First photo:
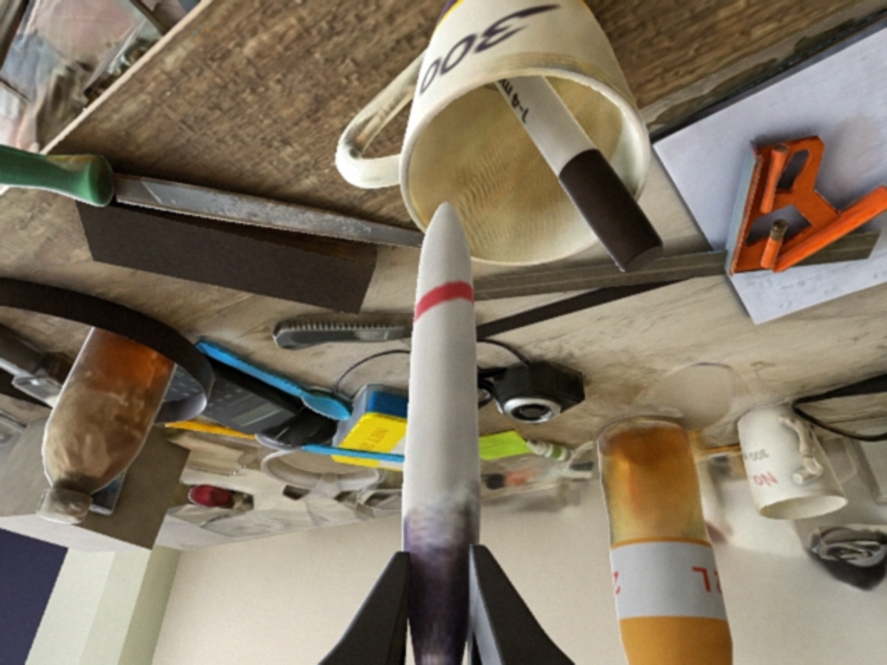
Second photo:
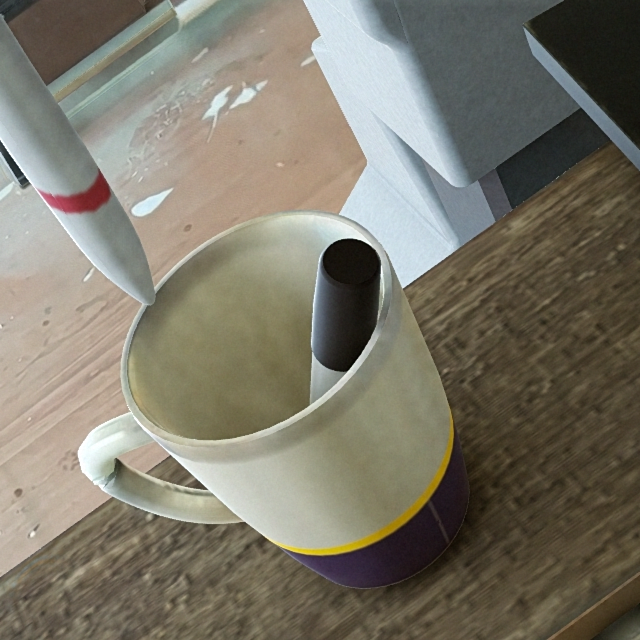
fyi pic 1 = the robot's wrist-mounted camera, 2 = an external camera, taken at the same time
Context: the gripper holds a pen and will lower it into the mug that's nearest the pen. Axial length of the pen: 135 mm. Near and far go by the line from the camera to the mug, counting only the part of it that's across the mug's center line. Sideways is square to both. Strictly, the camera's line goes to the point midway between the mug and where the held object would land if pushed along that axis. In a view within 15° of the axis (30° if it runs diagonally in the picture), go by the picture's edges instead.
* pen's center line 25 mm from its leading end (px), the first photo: (445, 256)
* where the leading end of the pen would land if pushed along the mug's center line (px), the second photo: (173, 331)
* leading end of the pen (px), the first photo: (446, 203)
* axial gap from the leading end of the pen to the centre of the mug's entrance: 12.9 mm
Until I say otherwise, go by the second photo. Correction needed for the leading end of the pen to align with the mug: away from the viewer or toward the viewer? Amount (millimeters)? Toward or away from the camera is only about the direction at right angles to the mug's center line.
toward, 16.7 mm
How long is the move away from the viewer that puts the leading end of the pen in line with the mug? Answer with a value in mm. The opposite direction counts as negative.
-16.7
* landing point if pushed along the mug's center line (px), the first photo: (446, 177)
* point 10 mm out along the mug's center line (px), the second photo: (236, 300)
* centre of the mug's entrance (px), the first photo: (520, 183)
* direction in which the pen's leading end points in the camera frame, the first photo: [0.01, -0.78, 0.62]
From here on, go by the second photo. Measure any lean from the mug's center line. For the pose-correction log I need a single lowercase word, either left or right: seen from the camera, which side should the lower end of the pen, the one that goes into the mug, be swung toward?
right
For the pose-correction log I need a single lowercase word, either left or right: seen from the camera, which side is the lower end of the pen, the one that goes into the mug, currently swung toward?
left
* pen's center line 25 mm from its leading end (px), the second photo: (110, 241)
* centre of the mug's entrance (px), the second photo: (251, 322)
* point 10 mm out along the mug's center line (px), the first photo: (522, 204)
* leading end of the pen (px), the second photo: (152, 304)
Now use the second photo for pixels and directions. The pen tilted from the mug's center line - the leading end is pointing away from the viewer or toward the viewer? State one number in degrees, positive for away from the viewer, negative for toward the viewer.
-4
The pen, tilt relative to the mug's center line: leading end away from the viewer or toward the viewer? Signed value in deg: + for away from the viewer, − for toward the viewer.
-4
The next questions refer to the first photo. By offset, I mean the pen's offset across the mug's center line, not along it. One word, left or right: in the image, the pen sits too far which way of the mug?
left
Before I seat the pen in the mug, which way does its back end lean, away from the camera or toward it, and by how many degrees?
Toward the camera, by 5 degrees.
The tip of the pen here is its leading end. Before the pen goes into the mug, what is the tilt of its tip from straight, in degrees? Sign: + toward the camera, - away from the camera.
-5°
